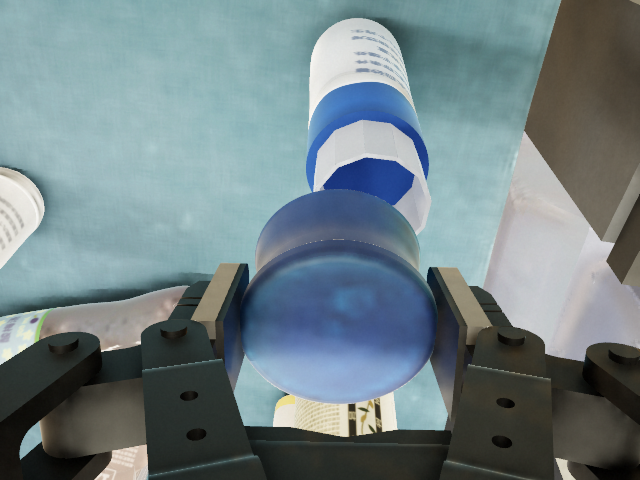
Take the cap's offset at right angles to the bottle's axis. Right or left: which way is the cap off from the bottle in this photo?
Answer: It's off to the left.

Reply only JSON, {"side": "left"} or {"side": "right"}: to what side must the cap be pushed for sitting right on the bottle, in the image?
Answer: {"side": "right"}

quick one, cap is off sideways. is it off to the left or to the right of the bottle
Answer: to the left

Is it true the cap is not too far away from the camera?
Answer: Yes

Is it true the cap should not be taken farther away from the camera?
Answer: No

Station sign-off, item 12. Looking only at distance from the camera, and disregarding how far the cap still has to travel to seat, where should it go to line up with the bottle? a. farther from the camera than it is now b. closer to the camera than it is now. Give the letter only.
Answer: a
